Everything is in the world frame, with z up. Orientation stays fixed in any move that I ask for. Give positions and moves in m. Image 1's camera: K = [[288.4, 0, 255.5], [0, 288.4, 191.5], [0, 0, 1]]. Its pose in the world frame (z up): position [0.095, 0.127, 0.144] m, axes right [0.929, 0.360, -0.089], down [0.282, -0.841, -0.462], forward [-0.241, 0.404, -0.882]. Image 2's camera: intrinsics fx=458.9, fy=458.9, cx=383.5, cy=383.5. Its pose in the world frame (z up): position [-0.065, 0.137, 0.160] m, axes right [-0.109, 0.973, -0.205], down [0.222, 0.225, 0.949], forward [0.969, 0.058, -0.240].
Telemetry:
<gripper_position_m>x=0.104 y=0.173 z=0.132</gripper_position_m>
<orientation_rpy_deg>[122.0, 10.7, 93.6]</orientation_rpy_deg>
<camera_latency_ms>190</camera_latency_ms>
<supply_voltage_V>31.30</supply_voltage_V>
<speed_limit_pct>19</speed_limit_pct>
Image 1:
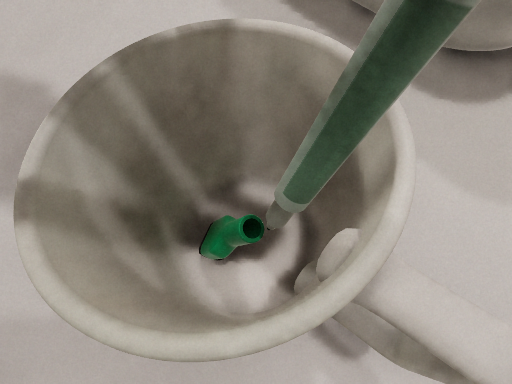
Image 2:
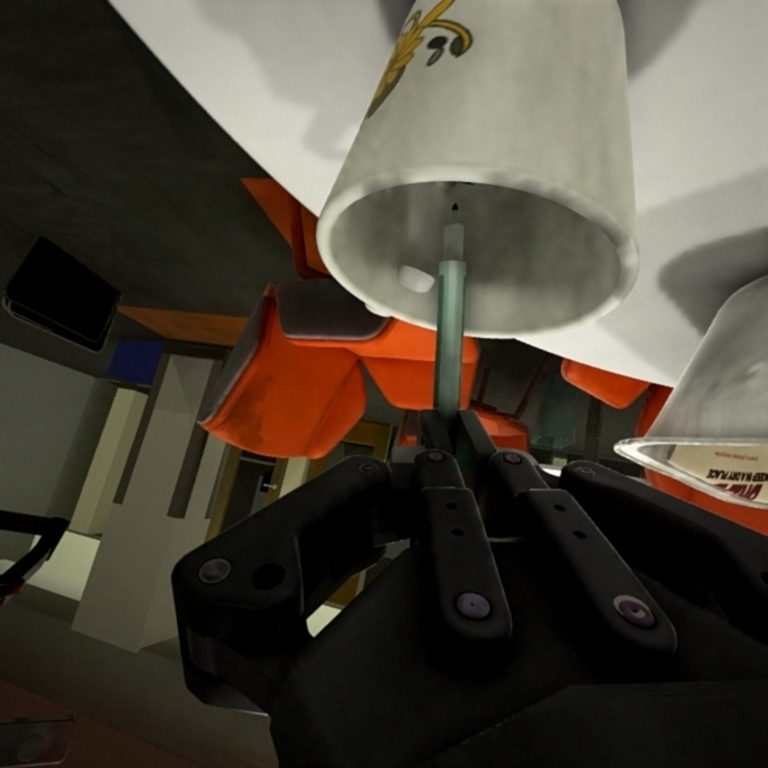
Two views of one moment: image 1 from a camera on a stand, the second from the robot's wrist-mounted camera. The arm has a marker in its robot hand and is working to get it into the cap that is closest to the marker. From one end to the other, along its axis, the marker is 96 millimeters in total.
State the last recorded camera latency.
190 ms
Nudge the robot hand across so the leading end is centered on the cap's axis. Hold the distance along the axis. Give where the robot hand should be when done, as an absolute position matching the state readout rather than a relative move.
x=0.102 y=0.173 z=0.134
